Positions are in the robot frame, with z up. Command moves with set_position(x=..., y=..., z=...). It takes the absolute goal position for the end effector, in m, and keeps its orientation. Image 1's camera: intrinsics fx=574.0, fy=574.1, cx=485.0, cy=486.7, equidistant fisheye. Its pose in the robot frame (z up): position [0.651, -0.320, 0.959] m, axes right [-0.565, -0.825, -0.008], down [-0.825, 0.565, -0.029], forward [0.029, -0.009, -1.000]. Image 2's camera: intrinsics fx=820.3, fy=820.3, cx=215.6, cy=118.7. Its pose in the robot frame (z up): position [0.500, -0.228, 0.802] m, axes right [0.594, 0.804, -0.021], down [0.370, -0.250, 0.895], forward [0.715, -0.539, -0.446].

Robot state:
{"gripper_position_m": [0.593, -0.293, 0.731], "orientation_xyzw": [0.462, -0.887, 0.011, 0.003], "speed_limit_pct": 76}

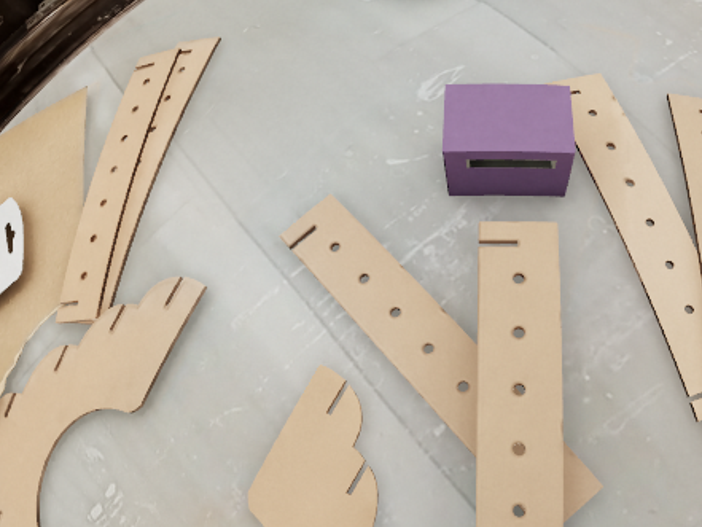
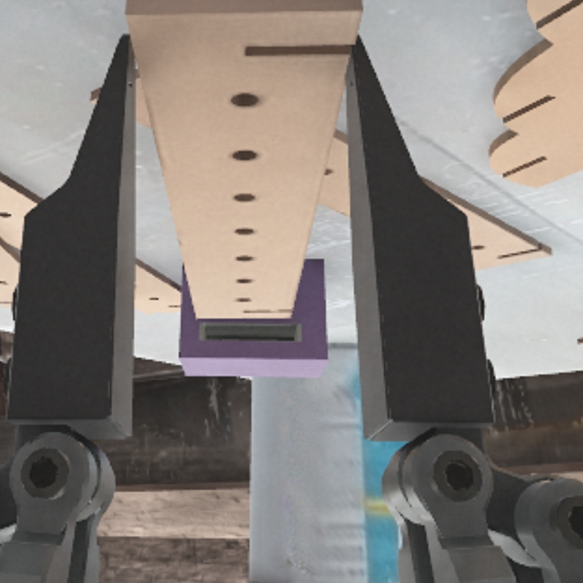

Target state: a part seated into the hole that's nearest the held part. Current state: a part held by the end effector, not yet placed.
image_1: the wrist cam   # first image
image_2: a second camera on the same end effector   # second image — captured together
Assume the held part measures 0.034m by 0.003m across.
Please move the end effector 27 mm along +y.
set_position(x=0.593, y=-0.266, z=0.731)
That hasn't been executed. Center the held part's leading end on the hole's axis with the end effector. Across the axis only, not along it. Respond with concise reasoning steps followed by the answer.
Now at [0.593, -0.293, 0.731]
Move by [0.001, 0.002, 0.000]
x: 0.593 + 0.001 = 0.594
y: -0.293 + 0.002 = -0.291
z: 0.731 + 0.000 = 0.731
Answer: set_position(x=0.594, y=-0.291, z=0.731)
